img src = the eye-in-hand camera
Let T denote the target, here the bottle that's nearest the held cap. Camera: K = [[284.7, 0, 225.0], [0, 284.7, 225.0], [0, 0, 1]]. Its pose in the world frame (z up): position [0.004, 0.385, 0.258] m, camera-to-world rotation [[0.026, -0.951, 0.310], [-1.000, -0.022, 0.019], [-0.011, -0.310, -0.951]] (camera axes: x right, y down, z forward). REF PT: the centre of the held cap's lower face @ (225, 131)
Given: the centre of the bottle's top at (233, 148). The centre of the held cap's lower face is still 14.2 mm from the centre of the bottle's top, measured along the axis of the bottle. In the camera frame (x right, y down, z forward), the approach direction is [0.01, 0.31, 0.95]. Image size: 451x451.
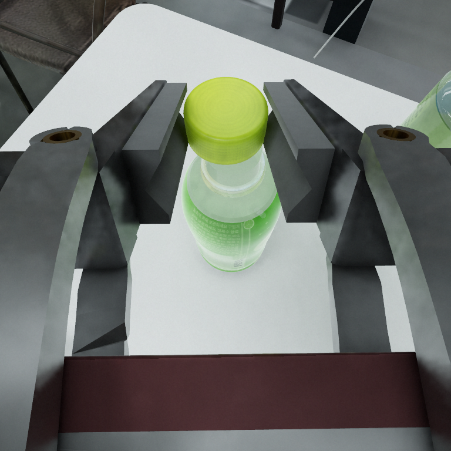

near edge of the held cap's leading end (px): (225, 165)
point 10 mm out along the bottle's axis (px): (233, 134)
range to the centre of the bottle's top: 12.9 cm
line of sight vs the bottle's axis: 33°
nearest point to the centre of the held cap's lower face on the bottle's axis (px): (233, 127)
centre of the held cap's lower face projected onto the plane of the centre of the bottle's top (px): (226, 151)
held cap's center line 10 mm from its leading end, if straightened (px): (225, 113)
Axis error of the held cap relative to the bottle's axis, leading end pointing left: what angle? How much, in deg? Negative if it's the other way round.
0
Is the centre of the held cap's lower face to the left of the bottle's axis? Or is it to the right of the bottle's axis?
left
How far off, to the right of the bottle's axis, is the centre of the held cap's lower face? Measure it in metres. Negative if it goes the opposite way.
-0.0030
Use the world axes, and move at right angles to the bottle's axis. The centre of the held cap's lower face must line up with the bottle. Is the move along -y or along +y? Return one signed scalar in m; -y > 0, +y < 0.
0.0030
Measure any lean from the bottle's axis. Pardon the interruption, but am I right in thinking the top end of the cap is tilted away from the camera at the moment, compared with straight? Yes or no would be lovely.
Yes
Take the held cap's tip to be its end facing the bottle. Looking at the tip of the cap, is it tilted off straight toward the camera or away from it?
Toward
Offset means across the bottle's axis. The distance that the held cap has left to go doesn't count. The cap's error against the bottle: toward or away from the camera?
Toward
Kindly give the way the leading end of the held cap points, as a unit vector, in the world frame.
[-0.06, 0.01, -1.00]
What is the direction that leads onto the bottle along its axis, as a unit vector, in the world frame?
[0.00, 0.00, -1.00]
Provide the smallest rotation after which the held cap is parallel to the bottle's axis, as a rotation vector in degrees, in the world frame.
[0, -3, 0]
